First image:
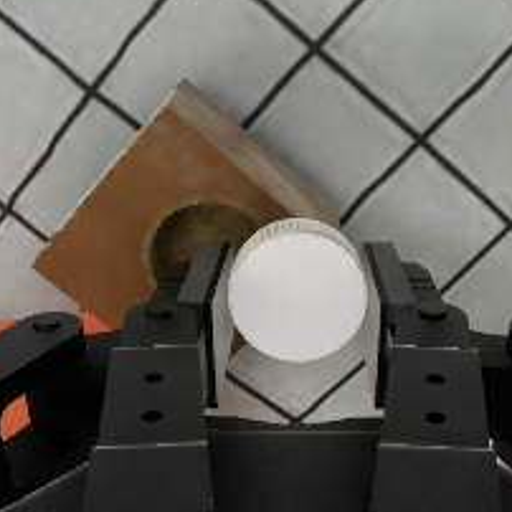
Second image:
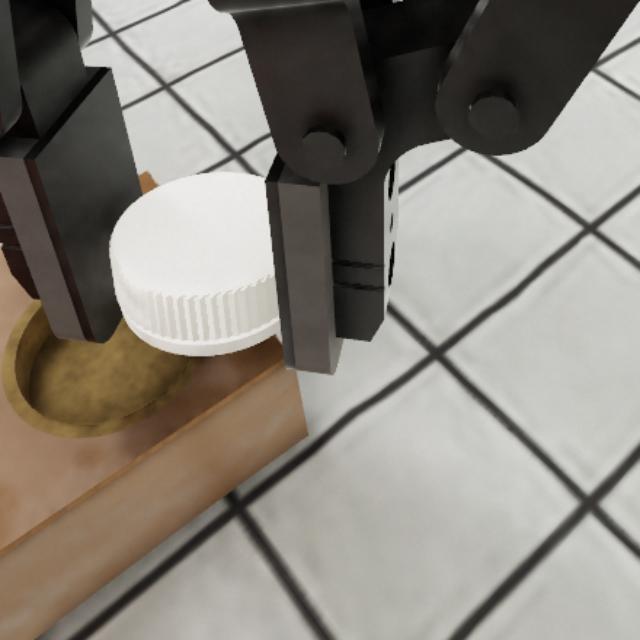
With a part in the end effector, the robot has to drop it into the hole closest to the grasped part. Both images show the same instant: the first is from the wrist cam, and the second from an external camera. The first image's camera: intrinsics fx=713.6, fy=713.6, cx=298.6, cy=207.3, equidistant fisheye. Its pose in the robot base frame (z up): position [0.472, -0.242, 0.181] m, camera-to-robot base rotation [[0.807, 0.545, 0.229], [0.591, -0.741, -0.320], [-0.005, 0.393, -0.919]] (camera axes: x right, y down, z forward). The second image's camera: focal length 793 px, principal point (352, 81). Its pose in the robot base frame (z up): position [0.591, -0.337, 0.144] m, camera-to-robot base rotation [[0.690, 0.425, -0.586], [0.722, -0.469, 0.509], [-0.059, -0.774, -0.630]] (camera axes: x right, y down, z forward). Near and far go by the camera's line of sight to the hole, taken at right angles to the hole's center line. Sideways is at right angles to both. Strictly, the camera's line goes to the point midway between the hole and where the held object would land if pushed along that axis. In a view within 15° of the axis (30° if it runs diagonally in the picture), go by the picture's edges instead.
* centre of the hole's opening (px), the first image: (211, 261)
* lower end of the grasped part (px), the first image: (297, 281)
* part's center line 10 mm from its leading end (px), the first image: (297, 295)
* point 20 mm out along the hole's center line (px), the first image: (201, 302)
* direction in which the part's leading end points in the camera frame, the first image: [0.00, -0.20, 0.98]
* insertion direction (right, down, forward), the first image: [0.00, -0.39, 0.92]
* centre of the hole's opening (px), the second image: (108, 337)
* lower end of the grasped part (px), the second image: (216, 285)
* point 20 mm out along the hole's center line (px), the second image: (75, 263)
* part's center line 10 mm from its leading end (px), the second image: (210, 234)
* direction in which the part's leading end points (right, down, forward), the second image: [0.02, 0.89, 0.46]
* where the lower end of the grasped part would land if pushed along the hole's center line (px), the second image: (231, 339)
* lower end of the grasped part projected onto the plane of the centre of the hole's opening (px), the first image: (298, 251)

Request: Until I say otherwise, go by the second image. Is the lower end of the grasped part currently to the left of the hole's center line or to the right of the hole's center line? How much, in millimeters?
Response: 18.6 mm right

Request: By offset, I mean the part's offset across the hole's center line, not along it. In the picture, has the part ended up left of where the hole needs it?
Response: No

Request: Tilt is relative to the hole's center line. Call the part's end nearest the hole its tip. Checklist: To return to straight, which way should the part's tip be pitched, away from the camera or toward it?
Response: The tip should be pitched 9° away from the camera.

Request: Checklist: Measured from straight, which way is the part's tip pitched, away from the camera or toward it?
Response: The tip is pitched 9° toward the camera.

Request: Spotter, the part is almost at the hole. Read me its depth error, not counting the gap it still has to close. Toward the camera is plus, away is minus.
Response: +10.4 mm

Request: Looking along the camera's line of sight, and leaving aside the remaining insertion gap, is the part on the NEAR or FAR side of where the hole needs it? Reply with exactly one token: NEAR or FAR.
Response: NEAR

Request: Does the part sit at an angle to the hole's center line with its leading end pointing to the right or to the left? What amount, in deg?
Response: 7° left

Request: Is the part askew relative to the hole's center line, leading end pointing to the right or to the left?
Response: left
